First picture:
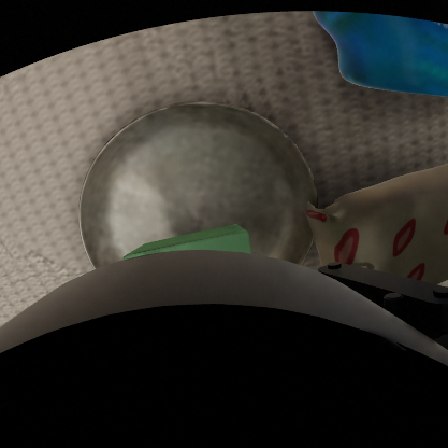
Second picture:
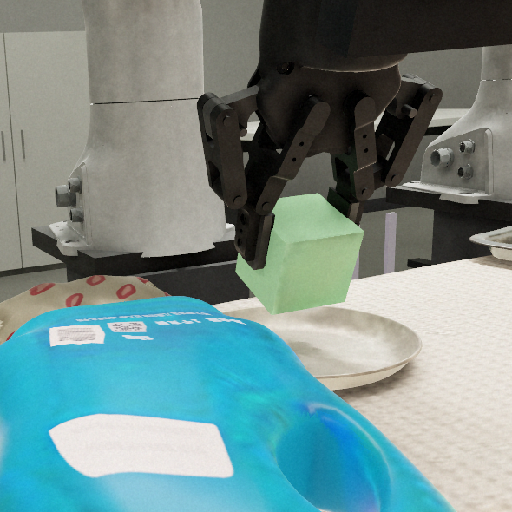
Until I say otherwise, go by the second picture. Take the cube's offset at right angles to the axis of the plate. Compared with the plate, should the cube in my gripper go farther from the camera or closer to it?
It should go closer to the camera.
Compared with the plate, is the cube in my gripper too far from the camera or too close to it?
It's too far from the camera.
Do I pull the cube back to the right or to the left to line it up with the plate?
right
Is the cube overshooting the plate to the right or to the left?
left
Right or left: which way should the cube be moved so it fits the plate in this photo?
right
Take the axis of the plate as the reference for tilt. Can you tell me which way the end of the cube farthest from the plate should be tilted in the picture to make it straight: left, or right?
Left
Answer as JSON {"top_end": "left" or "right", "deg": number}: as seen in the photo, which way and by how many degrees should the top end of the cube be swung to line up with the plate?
{"top_end": "left", "deg": 9}
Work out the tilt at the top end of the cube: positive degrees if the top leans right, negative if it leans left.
+9°
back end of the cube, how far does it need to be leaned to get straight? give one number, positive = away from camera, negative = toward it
+18°
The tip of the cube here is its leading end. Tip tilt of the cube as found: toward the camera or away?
As found, the tip is tilted 18° away from the camera.
